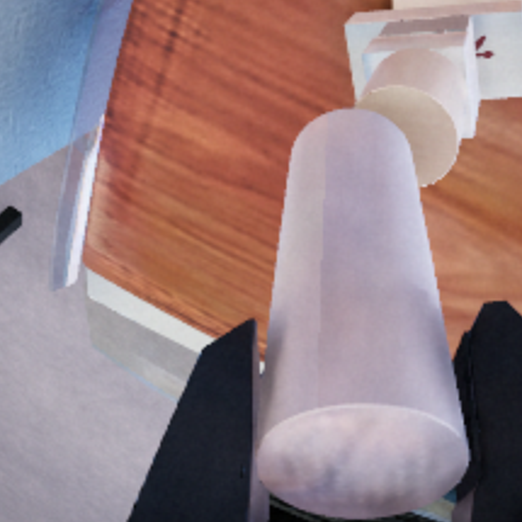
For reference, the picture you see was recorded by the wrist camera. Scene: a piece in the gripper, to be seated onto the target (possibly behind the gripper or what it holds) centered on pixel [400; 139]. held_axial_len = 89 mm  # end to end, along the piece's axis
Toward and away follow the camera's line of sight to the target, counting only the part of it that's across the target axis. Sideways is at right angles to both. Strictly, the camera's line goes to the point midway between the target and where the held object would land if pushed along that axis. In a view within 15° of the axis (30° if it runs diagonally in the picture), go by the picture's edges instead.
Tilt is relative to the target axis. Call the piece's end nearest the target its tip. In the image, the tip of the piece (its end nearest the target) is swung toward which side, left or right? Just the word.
left
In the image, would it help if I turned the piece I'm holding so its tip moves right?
Yes
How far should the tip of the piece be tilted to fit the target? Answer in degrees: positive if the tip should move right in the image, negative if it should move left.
+13.5°
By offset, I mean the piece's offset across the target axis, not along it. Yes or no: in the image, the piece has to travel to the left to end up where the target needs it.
No
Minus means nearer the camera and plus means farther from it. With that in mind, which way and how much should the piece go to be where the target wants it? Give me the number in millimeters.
-6.4 mm
